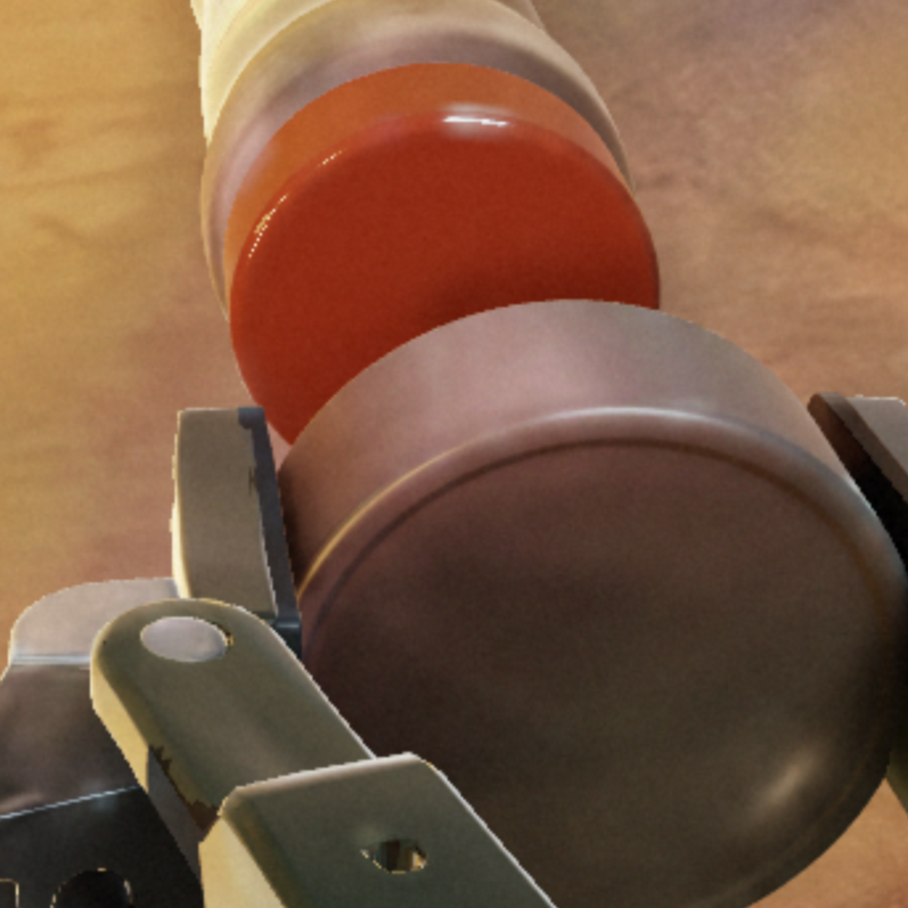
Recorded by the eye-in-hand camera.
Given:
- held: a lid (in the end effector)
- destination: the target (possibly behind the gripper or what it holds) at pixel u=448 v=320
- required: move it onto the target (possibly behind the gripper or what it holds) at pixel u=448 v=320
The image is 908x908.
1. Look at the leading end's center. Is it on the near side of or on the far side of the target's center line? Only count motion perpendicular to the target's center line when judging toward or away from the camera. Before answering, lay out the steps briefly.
Leading end at (546, 569), target at (448, 320)
Gap along the axis ≈ 27.8 mm
Pushed straight on, it lands at (494, 393)
Its miss has a component of 82.8 px to the far side
Scale that way ≈ 9.05 px/mm
Offset = 82.8 / 9.05 = 9.1 mm
Answer: Far side
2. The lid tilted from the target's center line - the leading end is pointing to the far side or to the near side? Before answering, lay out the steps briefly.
If it were straight, the lid would be seen about 38° from end-on
It's seen about 34° from end-on
Its back end leans 38 - 34 = 4° to the near side, so its leading end points to the far side
Answer: Far side
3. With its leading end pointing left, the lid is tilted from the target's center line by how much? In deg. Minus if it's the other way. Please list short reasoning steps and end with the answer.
Leading end at (546, 569)
10 mm back along its center line: (571, 638)
If it were straight, that would be at (569, 645)
The difference has a component of 3.6 px right
At about 12.82 px/mm, that's 3.6 / 12.82 = 0.3 mm
Its back end leans asin(0.3 / 10) = 2° that way, so its leading end points left
Answer: 2
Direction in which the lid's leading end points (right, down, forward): [-0.07, -0.42, 0.91]
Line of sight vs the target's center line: 31°
